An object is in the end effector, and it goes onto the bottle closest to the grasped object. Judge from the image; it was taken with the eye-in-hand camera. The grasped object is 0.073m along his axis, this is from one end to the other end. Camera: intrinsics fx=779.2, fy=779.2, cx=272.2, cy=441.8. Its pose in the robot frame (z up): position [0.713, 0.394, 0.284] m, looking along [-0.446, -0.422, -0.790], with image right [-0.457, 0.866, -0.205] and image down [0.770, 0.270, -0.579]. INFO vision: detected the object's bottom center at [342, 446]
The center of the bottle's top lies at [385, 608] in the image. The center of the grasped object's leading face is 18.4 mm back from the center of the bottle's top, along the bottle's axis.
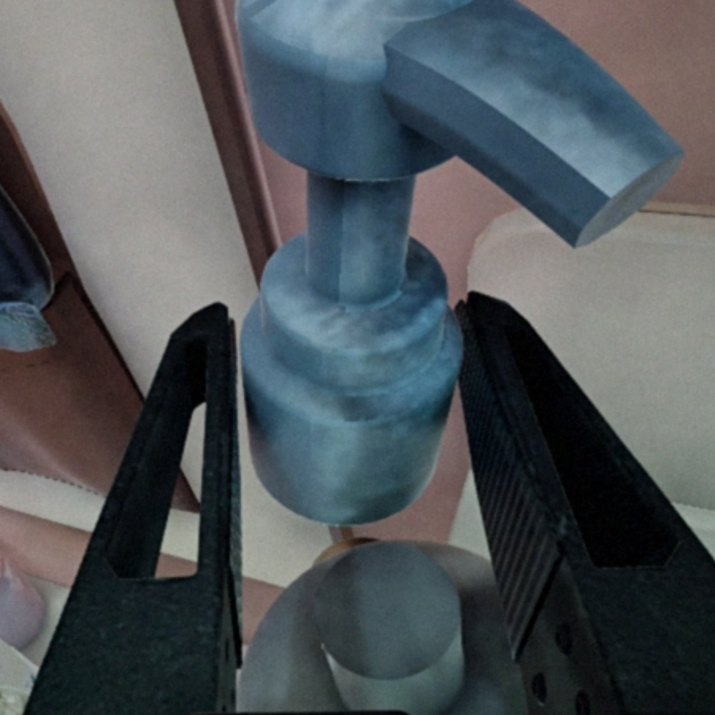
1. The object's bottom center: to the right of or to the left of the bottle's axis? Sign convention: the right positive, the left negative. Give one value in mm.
-1

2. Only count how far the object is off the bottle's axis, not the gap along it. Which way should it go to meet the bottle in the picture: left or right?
Right

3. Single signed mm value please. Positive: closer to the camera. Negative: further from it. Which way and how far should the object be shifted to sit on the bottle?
20

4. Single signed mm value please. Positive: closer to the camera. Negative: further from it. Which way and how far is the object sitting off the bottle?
-20

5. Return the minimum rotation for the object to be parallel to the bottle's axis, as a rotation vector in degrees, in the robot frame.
[9, 4, 0]

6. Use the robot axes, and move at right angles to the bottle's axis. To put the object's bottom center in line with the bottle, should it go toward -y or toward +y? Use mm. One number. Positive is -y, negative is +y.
-12

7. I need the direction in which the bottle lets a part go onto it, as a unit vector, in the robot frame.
[0.00, 0.00, -1.00]

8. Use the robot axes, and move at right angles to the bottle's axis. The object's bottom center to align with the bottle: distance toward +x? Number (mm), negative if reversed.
16

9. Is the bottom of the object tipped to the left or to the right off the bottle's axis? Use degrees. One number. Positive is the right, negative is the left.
-10

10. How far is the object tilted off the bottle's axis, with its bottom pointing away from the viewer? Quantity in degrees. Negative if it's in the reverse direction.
2

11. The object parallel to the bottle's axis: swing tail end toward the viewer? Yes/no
no

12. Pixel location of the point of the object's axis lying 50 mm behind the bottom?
[361, 178]

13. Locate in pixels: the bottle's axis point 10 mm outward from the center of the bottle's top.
[379, 581]

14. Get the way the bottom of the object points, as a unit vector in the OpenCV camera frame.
[0.03, 0.57, 0.82]

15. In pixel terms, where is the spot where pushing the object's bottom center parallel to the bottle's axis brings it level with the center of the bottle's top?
[356, 506]

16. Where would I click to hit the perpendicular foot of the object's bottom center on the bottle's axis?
[373, 555]
